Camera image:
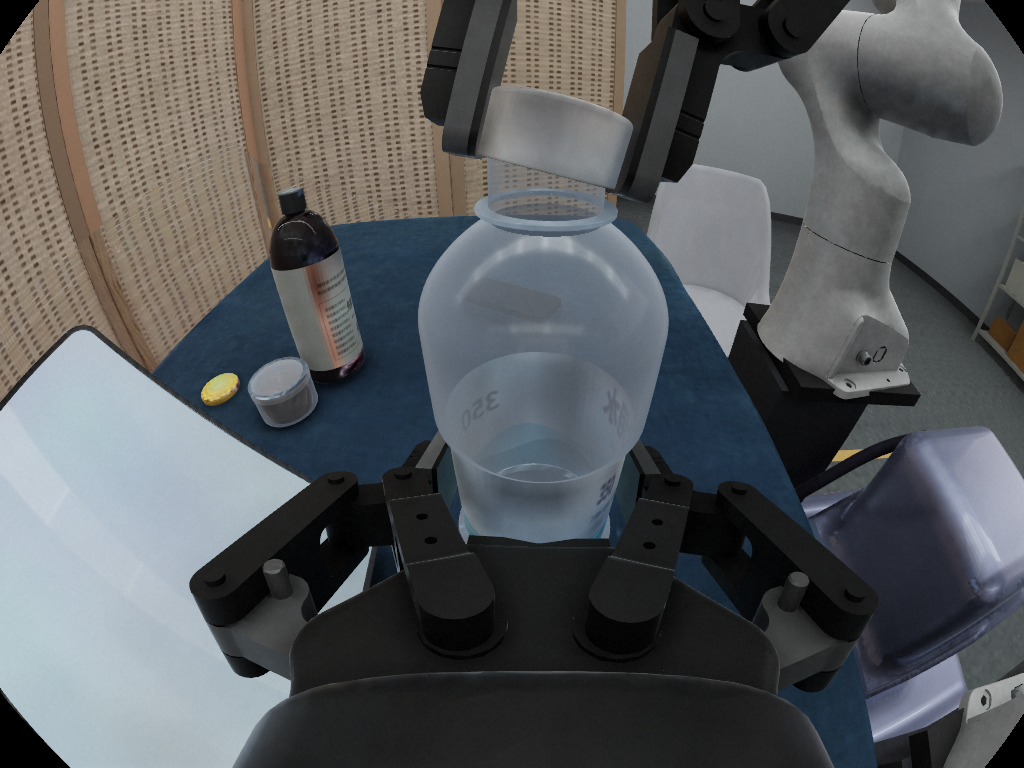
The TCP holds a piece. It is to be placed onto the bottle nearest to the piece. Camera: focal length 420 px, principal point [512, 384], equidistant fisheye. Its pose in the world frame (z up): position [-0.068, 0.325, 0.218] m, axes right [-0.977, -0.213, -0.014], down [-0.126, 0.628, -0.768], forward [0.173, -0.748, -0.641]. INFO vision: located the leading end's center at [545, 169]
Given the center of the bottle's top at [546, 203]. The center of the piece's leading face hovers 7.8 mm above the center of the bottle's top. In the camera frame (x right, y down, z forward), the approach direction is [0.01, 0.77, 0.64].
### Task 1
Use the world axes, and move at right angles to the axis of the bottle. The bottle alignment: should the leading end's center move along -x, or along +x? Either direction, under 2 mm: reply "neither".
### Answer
neither
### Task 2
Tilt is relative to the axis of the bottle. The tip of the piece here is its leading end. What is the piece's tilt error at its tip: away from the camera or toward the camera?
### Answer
The tip is off by 8° toward the camera.
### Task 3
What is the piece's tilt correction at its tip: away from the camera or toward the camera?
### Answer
The tip needs 8° away from the camera.
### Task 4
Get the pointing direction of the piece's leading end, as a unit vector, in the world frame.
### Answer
[0.22, 0.17, -0.96]
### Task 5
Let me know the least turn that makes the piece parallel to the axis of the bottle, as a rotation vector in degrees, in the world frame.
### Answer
[-10, 13, 0]
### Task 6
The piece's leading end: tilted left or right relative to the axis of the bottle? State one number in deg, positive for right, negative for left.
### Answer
-14
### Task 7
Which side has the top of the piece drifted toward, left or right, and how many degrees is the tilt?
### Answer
Right, 14°
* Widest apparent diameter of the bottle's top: 143 px
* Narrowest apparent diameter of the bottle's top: 37 px
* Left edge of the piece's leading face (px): [476, 153]
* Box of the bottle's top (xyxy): [474, 187, 617, 225]
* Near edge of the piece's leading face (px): [548, 173]
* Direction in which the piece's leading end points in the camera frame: [-0.23, 0.82, 0.53]
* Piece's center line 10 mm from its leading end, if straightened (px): [546, 123]
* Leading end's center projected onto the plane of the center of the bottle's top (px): [545, 203]
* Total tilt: 16 deg
